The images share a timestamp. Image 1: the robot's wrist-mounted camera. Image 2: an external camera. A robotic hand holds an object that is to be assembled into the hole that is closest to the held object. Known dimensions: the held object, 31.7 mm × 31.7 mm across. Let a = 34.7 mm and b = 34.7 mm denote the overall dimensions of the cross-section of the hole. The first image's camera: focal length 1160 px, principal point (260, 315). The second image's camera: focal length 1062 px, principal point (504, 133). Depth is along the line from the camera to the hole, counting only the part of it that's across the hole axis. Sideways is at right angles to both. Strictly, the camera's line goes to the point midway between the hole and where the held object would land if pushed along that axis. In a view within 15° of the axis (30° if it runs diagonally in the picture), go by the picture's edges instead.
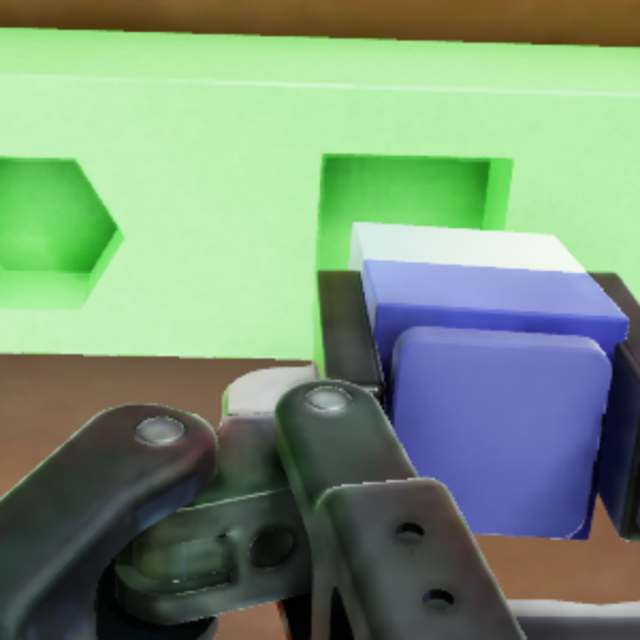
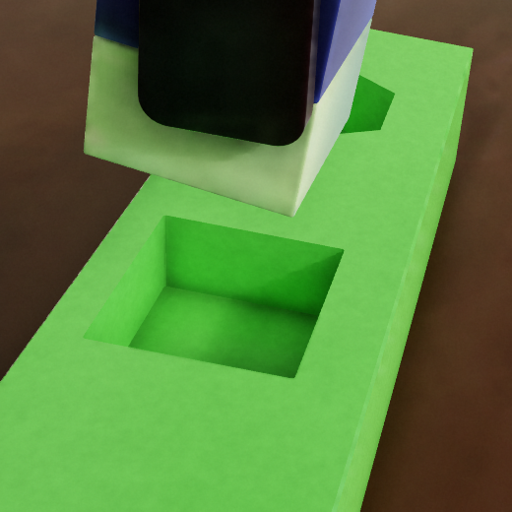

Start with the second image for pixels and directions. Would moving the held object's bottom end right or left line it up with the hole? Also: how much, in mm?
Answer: Right, 0.2 mm
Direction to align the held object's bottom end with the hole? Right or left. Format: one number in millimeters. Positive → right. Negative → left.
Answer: 0.2
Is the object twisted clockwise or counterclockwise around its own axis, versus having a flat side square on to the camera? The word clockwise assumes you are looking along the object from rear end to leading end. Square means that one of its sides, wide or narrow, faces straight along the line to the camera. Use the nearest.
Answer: Clockwise
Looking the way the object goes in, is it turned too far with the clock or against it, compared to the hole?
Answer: With it
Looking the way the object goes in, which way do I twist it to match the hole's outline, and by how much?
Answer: Counterclockwise, 2°
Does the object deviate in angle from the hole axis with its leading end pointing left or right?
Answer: Left
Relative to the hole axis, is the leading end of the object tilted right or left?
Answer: Left
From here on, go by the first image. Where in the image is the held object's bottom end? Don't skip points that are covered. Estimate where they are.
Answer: (441, 323)
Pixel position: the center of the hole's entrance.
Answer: (409, 245)
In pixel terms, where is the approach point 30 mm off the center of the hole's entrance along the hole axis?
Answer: (434, 316)
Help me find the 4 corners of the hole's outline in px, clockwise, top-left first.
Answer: (321, 152), (514, 158), (490, 330), (311, 326)
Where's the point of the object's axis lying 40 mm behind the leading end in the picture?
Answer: (488, 430)
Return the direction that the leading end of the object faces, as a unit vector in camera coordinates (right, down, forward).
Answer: [0.00, -0.34, 0.94]
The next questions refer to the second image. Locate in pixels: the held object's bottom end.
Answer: (227, 134)
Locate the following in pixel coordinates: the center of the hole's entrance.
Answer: (223, 290)
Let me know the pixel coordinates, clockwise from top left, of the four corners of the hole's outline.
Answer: (163, 214), (344, 249), (294, 379), (81, 338)
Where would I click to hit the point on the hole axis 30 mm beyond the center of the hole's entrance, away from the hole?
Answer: (227, 145)
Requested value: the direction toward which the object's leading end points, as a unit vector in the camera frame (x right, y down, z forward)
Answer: [-0.27, 0.83, 0.49]
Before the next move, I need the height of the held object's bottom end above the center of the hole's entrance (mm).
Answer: 32.5 mm
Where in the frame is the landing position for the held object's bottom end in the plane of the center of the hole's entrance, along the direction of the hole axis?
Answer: (222, 292)
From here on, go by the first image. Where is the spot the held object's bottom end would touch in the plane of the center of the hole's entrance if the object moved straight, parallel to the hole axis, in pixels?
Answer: (413, 244)
